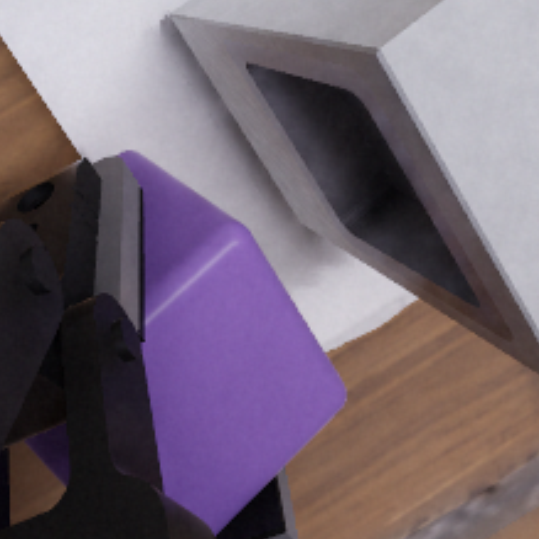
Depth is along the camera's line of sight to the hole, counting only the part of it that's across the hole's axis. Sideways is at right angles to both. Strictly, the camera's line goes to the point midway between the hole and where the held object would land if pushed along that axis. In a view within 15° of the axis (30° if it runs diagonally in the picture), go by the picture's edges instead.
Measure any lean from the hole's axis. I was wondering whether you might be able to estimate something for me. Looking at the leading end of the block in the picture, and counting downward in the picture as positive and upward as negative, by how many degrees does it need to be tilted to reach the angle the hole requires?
+3°
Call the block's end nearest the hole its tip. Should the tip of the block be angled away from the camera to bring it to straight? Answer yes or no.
no
